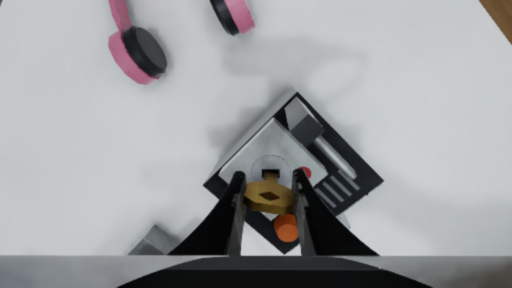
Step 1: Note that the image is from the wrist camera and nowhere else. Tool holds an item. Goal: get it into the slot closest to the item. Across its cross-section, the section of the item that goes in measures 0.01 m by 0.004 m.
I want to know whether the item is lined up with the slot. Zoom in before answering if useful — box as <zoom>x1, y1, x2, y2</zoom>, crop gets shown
<zoom>220, 120, 320, 220</zoom>
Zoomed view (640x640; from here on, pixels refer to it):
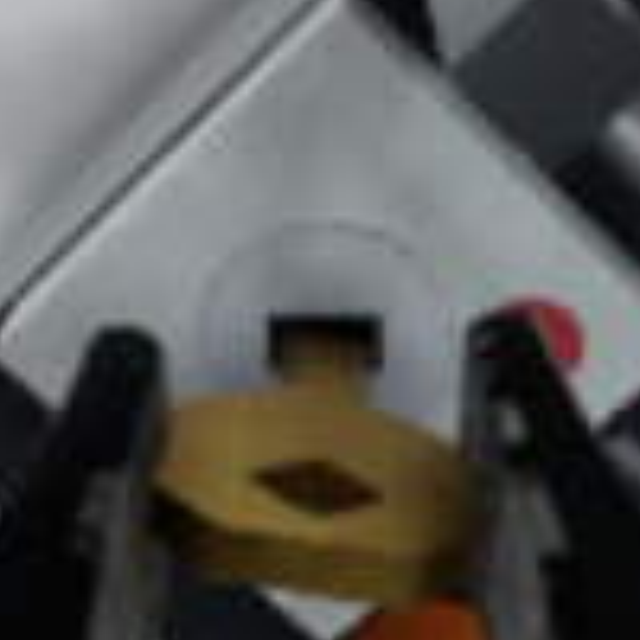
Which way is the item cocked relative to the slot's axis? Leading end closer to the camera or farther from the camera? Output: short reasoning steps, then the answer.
If it were straight, the item would be seen about 26° from end-on
It's seen about 19° from end-on
Its tail end leans 26 - 19 = 7° closer to the camera, so its leading end points farther from the camera
Answer: farther
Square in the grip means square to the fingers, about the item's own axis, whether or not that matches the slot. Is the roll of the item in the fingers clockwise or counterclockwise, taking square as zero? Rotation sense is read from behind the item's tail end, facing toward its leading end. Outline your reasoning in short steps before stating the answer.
Across its leading end, its midline runs from (286, 339) to (362, 351)
Square in the fingers, that would run from (286, 345) to (363, 345)
So it's rolled about 10° clockwise
Answer: clockwise
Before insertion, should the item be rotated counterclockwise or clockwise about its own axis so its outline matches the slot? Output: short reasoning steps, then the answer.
Across its leading end, its midline runs from (286, 339) to (362, 351)
Matched to the slot, that would run from (286, 345) to (363, 345)
So it's rolled about 10° clockwise
Answer: counterclockwise
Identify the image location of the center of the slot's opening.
(324, 343)
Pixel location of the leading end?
(324, 345)
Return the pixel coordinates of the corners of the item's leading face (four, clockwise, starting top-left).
(288, 327), (364, 339), (360, 363), (284, 351)
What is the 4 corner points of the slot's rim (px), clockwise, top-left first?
(272, 320), (375, 320), (376, 367), (273, 367)
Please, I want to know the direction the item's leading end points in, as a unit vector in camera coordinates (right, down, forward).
[0.09, -0.21, 0.97]
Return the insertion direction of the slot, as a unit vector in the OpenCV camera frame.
[0.08, -0.31, 0.95]
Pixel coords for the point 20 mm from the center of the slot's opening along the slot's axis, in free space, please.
(320, 427)
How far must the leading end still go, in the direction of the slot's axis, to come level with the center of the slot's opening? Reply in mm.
0.4 mm
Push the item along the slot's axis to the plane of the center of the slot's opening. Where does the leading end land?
(324, 343)
